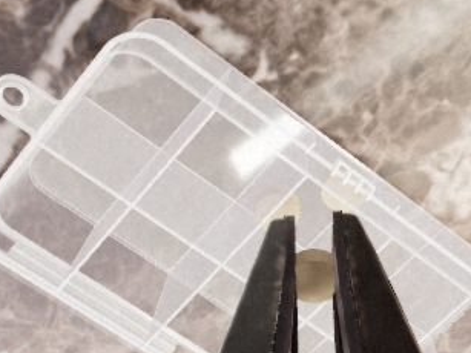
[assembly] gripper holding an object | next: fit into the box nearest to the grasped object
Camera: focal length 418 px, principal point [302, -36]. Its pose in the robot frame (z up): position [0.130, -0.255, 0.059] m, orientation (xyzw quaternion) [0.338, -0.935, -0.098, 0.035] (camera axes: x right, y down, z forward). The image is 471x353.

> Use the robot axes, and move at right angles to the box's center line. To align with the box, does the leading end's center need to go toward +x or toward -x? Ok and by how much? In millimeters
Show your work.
Move to the right ≈ -1.5 mm, along [-0.76, -0.66, 0.00]
Move away from the viewer ≈ 0.0 mm, along [-0.66, 0.76, 0.00]
x: -1.5 × -0.76 + 0.0 × -0.66 = 1.1 mm
=> 1.1 mm +x
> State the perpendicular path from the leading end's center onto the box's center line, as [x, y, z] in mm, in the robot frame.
[1.2, 1.0, 0.0]
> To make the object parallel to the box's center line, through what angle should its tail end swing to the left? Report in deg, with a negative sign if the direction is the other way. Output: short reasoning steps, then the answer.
Leading end at [313, 262]
10 mm back along its center line: [315, 311]
If it were straight, that would be at [314, 308]
The difference has a component of 0.0 px to the right
At about 5.07 px/mm, that's 0.0 / 5.07 = 0.0 mm
Its tail end leans asin(0.0 / 10) = 0° that way
=> 0
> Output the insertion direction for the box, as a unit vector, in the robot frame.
[0.00, 0.00, -1.00]
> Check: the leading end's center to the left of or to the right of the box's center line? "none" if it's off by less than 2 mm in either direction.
none
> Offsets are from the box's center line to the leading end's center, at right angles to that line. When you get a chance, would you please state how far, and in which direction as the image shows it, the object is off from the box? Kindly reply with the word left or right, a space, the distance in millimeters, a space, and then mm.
right 1.5 mm
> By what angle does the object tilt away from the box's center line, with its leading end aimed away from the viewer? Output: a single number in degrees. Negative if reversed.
-5
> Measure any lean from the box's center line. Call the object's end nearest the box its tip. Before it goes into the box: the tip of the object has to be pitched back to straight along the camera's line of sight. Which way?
Away from the lens
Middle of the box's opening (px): [306, 251]
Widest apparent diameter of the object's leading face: 54 px
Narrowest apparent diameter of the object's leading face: 40 px
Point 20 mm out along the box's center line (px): [307, 349]
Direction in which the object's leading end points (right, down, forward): [0.00, -0.29, 0.96]
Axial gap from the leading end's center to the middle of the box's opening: 2.8 mm
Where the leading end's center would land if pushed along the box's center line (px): [313, 251]
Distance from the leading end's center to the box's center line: 1.5 mm
